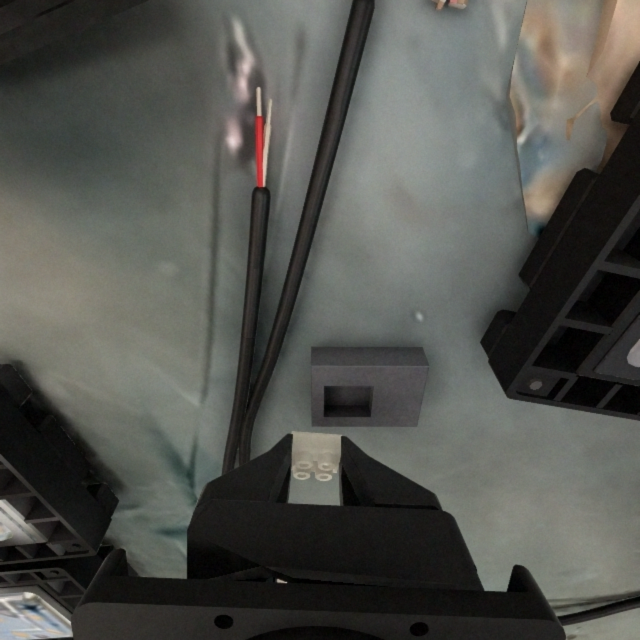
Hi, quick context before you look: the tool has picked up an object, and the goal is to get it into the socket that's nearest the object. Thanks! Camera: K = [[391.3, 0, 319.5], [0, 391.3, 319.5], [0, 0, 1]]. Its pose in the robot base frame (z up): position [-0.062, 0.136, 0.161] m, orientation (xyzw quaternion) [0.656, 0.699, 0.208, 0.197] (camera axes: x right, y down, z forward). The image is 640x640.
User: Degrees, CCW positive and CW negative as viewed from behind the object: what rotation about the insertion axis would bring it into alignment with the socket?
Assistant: 7°
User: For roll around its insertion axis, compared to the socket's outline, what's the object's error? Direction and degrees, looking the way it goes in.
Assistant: Clockwise 7°
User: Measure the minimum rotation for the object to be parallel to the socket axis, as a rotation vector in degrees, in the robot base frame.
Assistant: [0, -10, 0]
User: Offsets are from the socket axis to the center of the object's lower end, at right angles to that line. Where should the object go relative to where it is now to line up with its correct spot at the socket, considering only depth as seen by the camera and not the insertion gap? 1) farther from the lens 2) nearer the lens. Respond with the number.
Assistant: 2
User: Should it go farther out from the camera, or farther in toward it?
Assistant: Farther in toward the camera, 7.7 mm.
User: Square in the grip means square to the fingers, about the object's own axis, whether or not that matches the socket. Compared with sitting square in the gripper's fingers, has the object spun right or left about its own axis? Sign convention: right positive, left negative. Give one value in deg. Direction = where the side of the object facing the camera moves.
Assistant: +4
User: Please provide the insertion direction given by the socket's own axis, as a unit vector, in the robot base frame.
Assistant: [0.00, 0.00, -1.00]
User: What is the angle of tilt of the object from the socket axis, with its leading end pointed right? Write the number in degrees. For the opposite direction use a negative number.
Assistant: +1
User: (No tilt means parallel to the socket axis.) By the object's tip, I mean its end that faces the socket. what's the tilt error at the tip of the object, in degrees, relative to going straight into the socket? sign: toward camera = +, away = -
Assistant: +10°
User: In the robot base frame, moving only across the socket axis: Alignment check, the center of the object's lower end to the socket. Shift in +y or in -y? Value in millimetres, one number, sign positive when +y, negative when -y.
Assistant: +16.4
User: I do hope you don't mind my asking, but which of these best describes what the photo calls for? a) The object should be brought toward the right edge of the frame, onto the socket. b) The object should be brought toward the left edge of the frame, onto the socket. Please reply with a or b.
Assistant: a
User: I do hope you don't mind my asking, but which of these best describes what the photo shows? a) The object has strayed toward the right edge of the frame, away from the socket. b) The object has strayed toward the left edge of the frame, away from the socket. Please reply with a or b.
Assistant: b
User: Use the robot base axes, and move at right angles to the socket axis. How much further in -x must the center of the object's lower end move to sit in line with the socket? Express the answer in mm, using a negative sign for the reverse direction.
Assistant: +9.4
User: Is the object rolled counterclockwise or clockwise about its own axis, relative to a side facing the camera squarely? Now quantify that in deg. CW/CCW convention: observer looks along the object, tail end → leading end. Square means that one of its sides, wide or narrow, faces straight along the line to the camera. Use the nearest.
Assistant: Clockwise, 6°
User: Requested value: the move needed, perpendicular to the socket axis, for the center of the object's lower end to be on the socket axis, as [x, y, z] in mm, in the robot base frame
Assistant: [-9.4, 16.4, 0.0]
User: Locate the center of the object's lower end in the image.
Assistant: (314, 442)
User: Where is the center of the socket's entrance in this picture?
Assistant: (348, 402)
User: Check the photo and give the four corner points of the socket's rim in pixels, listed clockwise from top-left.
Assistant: (323, 386), (374, 386), (370, 417), (323, 417)
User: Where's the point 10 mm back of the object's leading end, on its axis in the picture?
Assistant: (314, 462)
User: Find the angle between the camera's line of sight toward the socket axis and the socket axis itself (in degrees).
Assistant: 45°
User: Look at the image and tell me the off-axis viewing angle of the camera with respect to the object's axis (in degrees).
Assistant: 61°
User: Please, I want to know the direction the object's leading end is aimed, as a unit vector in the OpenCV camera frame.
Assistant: [0.01, -0.69, 0.73]
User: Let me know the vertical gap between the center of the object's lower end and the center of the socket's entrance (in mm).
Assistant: 18.8 mm
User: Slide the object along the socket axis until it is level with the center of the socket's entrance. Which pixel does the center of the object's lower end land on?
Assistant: (315, 413)
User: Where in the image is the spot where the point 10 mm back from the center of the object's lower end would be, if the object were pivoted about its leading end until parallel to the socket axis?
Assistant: (314, 459)
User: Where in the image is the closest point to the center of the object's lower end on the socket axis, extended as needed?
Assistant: (350, 430)
